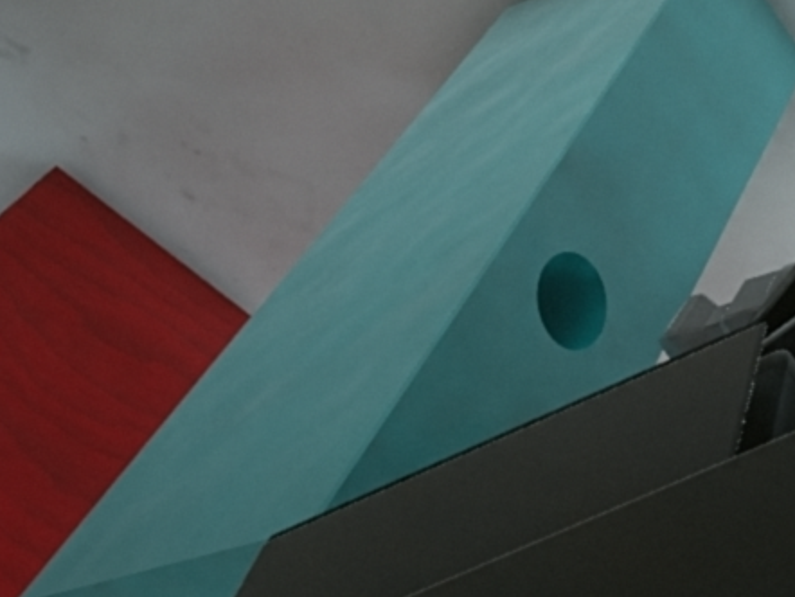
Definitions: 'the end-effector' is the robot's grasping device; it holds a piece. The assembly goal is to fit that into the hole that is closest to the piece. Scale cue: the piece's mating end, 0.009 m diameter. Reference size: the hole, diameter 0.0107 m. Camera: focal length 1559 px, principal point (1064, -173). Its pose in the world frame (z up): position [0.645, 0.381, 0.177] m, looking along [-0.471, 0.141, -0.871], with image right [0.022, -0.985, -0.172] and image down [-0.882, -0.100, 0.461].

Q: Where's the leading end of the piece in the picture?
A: (671, 344)

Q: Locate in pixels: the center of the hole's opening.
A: (572, 300)

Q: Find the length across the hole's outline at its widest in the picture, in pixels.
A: 100

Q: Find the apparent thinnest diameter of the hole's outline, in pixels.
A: 69

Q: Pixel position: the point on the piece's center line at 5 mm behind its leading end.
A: (708, 333)

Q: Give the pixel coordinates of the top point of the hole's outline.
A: (562, 252)

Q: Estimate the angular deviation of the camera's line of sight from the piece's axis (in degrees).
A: 51

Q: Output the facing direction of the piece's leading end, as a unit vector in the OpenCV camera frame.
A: [-0.87, 0.34, 0.35]

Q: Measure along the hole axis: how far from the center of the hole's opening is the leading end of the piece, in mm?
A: 11.1 mm

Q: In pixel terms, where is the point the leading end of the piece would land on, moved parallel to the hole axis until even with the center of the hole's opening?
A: (591, 366)

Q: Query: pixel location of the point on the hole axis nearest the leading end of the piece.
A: (651, 276)

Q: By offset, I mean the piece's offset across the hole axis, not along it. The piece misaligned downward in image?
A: Yes

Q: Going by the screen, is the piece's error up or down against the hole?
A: The error is down on the screen.

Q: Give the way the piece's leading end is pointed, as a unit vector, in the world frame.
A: [-0.49, 0.87, 0.00]

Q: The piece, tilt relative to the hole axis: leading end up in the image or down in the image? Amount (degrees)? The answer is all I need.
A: 0 deg

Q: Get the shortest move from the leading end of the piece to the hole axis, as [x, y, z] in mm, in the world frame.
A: [5.6, 3.1, -3.6]

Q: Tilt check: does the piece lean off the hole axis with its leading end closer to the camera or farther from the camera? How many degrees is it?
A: 0 deg

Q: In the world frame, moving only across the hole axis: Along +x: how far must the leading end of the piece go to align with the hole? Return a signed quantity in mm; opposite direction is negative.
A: 5.6

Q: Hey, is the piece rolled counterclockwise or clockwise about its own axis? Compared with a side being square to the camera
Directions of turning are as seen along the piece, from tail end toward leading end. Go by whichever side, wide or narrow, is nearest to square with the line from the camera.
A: counterclockwise
